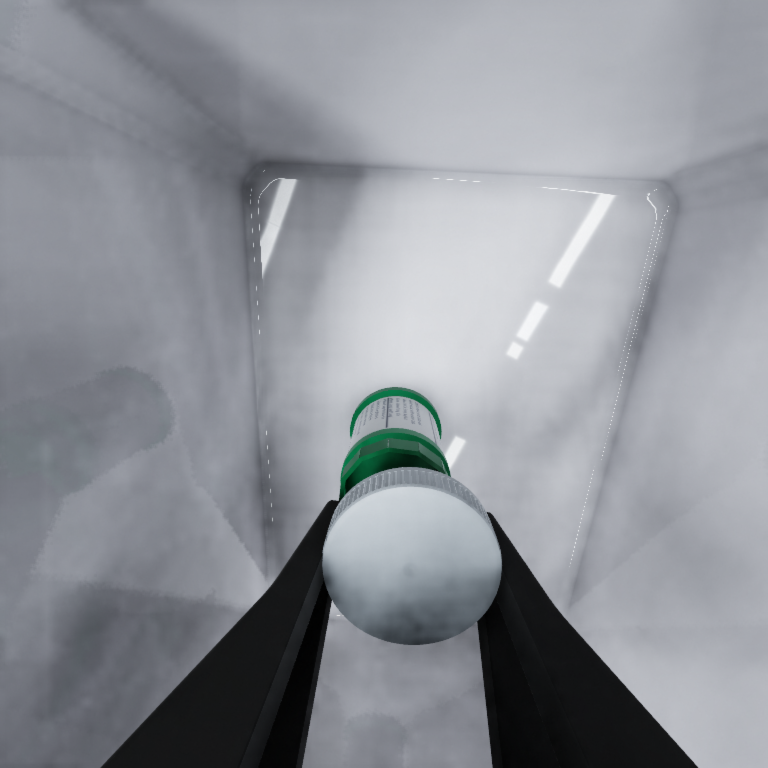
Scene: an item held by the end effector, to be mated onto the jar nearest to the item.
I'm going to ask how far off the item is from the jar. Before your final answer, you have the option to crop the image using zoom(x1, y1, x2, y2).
zoom(250, 420, 500, 670)
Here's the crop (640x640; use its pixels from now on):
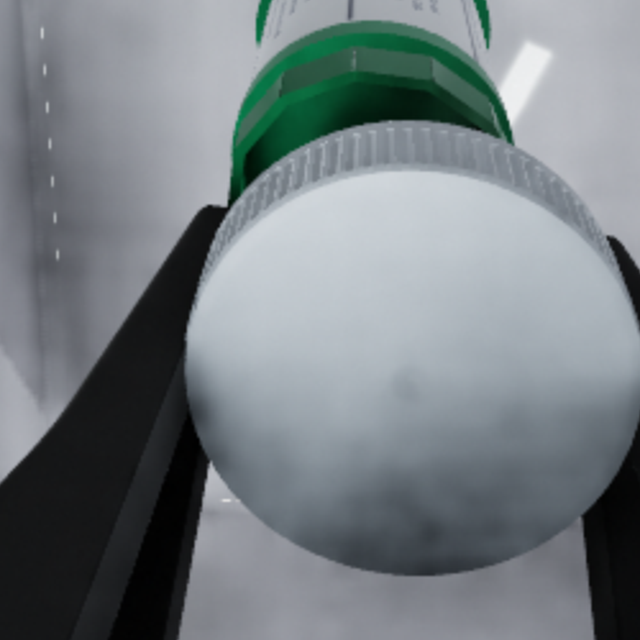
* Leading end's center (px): x=409, y=318
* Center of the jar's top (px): x=372, y=202
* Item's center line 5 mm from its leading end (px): x=410, y=352
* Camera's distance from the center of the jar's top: 11.7 cm
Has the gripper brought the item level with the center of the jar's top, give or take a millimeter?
No
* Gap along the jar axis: 21.4 mm
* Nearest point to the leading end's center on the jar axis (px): x=372, y=335
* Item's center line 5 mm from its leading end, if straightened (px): x=411, y=358
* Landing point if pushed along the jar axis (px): x=403, y=187
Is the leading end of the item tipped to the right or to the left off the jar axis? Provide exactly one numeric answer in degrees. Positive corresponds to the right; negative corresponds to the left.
+0.6
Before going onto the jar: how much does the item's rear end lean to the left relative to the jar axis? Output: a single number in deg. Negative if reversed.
+0.6
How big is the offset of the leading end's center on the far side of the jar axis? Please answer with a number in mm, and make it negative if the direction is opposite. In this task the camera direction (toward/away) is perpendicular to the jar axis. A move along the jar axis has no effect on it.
-2.0
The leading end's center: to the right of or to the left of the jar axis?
Right
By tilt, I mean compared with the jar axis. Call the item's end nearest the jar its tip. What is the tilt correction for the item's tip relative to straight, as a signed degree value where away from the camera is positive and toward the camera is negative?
-7.1°
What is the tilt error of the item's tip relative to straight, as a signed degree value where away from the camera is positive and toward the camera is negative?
+7.1°
